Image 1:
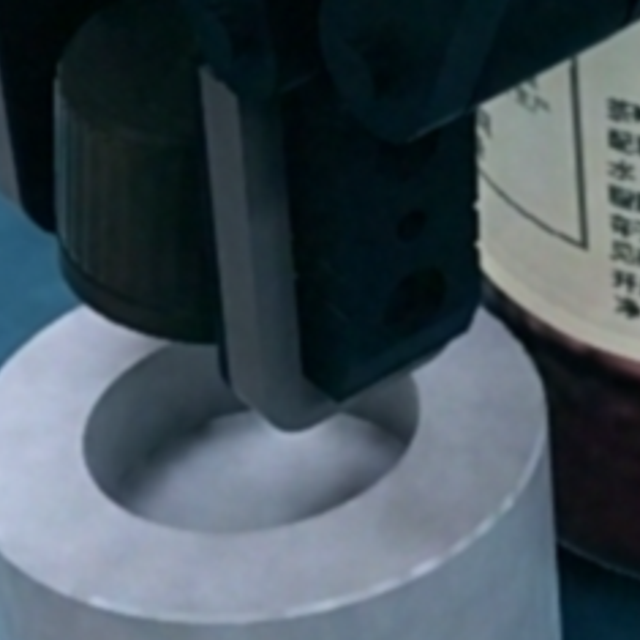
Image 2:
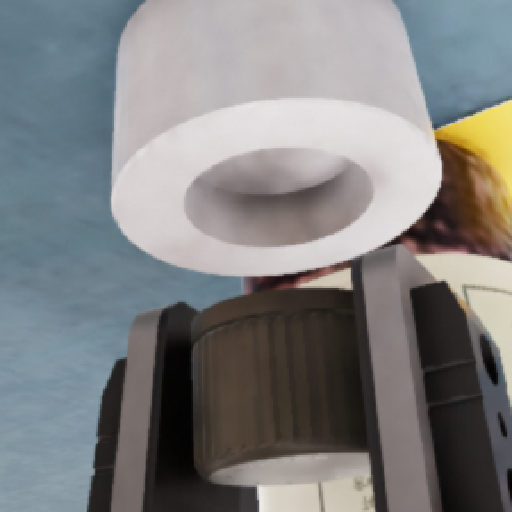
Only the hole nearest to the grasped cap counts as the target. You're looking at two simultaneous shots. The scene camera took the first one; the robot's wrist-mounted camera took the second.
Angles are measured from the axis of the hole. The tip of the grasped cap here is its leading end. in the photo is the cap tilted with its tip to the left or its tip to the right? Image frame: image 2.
right
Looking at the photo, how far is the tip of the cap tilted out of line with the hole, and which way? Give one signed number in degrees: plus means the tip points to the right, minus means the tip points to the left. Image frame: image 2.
2°
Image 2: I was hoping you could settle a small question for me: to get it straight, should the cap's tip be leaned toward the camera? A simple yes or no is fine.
No
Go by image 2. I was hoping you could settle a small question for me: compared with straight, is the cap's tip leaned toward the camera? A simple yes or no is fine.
Yes
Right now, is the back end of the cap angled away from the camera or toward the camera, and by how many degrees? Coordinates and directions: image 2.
Away from the camera, 7 degrees
